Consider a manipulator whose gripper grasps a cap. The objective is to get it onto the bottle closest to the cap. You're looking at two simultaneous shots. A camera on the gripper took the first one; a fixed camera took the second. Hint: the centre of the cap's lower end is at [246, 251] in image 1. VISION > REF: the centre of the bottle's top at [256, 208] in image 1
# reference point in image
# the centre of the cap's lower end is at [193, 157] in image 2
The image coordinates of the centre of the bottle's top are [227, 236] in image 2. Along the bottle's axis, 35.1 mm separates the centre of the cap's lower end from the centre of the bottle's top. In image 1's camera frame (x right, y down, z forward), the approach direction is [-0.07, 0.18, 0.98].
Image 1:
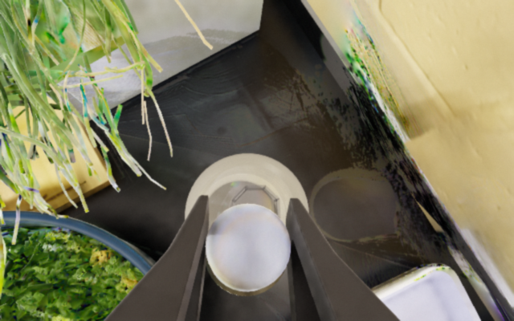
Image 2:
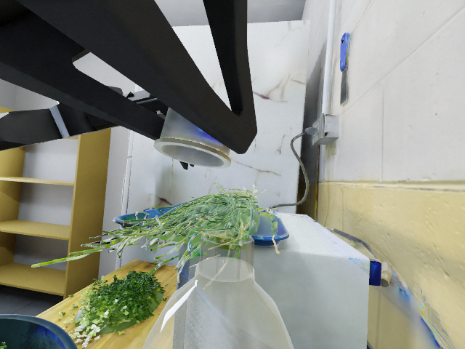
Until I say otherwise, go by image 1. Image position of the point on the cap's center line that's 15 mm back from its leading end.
[248, 245]
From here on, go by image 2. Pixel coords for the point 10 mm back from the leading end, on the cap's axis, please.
[198, 135]
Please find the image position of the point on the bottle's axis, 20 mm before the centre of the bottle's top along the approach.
[230, 193]
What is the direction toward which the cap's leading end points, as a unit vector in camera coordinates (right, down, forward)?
[-0.20, 0.96, -0.19]
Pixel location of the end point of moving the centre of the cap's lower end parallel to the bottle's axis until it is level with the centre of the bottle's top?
[187, 240]
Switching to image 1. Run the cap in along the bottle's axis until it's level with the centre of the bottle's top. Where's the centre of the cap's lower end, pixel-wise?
[243, 245]
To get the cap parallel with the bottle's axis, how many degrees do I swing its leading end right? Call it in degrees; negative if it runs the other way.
0
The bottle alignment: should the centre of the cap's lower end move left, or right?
Right
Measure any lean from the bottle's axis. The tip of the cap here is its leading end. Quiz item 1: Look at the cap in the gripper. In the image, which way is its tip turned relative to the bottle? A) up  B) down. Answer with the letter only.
B
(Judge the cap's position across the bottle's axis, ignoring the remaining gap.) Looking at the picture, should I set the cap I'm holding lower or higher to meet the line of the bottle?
higher
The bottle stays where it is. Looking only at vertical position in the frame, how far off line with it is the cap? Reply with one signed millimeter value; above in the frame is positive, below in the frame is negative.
-18.1 mm
